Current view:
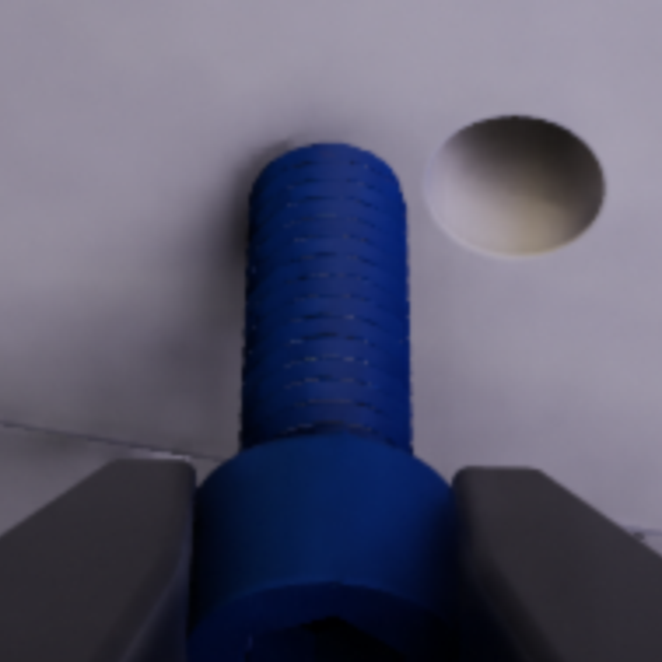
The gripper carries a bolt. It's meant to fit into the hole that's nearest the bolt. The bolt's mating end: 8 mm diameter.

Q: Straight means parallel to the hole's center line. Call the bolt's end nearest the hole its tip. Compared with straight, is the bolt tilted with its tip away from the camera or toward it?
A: It's tilted with its tip toward the camera.

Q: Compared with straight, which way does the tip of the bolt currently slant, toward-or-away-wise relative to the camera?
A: Toward the camera

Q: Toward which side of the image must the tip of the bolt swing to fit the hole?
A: Right

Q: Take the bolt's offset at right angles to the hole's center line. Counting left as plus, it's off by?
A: 9.5 mm

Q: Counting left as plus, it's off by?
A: 9.5 mm
